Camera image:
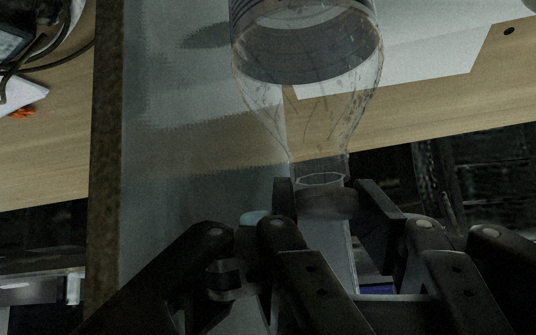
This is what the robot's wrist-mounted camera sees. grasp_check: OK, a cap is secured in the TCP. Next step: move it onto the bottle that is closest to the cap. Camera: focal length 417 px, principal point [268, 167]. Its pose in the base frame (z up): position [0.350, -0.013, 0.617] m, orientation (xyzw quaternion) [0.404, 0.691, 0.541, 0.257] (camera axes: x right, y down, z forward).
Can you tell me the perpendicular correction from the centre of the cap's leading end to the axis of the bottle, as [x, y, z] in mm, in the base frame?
[2.3, 0.9, 0.0]
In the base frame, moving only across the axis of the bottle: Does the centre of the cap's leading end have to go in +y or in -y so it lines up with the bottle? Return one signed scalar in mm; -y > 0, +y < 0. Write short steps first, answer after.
Move right ≈ -0.8 mm, along [-0.66, 0.75, 0.00]
Move away from the camera ≈ 2.3 mm, along [0.75, 0.66, 0.00]
y: -0.8 × 0.75 + 2.3 × 0.66 = 0.9 mm
Final answer: -0.9
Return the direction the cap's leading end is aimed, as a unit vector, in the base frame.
[-0.04, 0.05, -1.00]
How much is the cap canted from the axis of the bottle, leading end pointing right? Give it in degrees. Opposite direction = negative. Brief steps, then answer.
Leading end at [323, 193]
10 mm back along its center line: [325, 218]
If it were straight, that would be at [327, 218]
The difference has a component of 1.7 px left
At about 2.58 px/mm, that's 1.7 / 2.58 = 0.7 mm
Its tail end leans asin(0.7 / 10) = 4° that way, so its leading end points right
Final answer: 4
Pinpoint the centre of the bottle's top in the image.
[320, 179]
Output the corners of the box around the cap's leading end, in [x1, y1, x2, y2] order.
[290, 185, 357, 200]
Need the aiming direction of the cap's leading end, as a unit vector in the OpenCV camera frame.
[-0.02, -0.96, 0.27]
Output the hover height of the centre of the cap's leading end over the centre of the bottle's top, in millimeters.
6.7 mm
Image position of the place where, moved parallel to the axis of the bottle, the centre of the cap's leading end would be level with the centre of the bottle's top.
[322, 177]
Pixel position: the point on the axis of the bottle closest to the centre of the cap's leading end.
[322, 195]
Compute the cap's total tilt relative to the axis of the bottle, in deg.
4°
